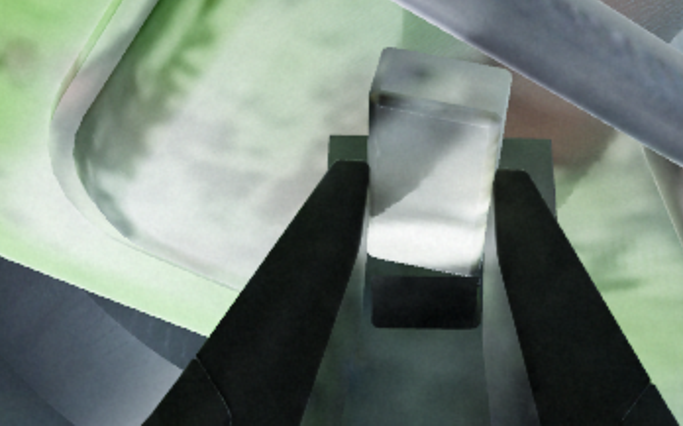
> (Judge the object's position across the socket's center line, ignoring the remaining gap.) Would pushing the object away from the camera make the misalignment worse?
No
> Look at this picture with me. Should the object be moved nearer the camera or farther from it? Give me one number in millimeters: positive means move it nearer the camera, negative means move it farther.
-6.1 mm
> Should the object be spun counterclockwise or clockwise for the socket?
Counterclockwise
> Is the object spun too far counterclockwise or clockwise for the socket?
Clockwise
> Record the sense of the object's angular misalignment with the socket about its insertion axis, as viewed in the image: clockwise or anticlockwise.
clockwise
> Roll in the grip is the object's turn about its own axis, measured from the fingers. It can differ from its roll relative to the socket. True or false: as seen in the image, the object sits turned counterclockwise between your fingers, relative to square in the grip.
False
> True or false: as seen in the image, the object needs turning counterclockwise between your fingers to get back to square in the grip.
True
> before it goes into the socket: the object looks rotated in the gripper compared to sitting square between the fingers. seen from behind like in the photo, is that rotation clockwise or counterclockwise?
clockwise
